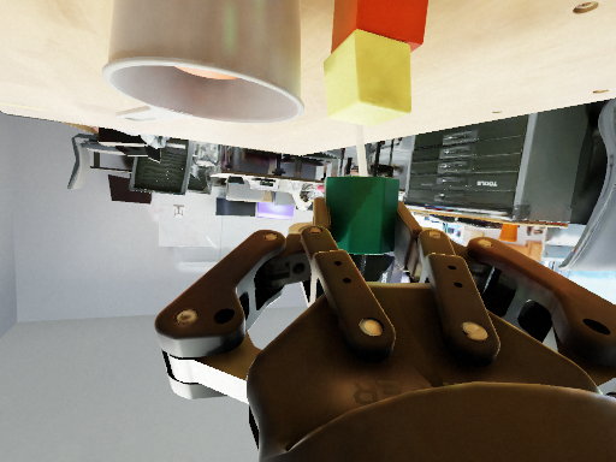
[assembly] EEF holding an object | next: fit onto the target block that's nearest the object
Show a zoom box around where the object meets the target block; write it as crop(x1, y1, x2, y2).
crop(270, 60, 500, 290)
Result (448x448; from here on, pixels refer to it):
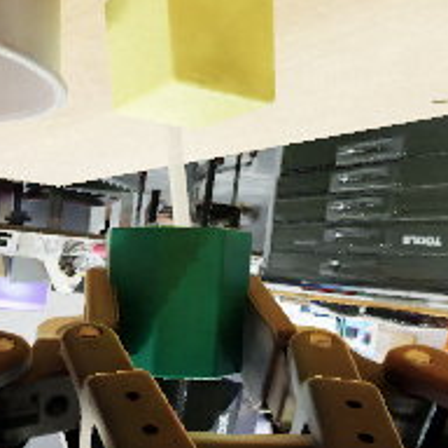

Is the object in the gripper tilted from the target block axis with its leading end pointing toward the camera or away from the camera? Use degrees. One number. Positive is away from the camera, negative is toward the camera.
1

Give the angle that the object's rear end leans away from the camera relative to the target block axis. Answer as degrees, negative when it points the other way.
-1

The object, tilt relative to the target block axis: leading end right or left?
Left

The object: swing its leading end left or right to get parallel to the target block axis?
Right

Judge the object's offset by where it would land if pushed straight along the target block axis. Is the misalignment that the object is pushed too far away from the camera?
Yes

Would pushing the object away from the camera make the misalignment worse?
Yes
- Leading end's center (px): (176, 231)
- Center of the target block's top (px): (188, 111)
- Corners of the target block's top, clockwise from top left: (111, 115), (173, 84), (277, 106), (199, 131)
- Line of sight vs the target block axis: 76°
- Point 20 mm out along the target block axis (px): (179, 191)
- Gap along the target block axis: 30 mm
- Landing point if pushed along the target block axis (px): (188, 119)
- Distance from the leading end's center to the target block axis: 8 mm
